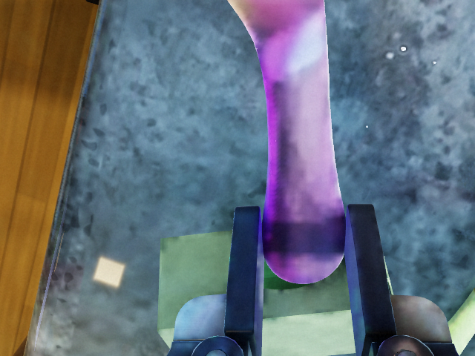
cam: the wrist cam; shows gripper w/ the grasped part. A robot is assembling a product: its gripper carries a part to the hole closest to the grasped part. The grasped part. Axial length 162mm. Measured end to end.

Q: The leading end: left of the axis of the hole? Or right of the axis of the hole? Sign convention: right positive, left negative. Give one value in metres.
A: 0.006

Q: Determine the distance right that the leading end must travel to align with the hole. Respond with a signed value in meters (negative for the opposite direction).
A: -0.006

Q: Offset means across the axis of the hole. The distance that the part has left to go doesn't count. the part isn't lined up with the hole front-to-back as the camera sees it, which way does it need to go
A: back, away from the camera

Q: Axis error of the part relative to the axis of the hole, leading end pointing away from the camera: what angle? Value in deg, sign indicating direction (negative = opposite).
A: -5.8

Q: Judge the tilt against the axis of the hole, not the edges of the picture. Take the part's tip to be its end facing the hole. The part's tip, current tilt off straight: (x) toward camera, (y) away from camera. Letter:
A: x
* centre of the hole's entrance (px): (288, 269)
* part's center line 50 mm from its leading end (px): (299, 161)
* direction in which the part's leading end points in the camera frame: [0.13, 0.66, 0.74]
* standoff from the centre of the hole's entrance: 0.006 m
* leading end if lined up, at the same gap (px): (287, 261)
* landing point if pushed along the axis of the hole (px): (307, 281)
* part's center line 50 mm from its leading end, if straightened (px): (301, 178)
